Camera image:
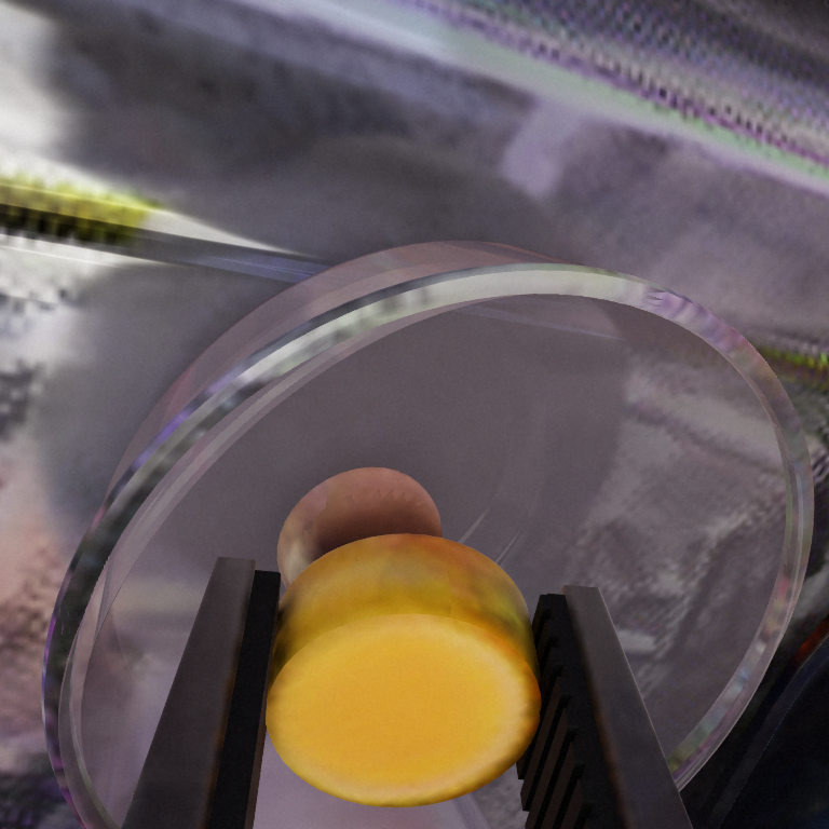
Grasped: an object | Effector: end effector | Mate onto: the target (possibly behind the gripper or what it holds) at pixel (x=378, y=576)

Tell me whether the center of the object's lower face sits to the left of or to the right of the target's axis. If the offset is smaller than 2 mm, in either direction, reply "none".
none
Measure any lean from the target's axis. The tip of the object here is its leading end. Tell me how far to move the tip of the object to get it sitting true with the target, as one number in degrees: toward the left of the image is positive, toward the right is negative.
17°
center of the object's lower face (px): (401, 630)
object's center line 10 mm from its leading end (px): (401, 689)
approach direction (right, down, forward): [-0.33, -0.44, 0.83]
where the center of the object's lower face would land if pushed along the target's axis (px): (373, 575)
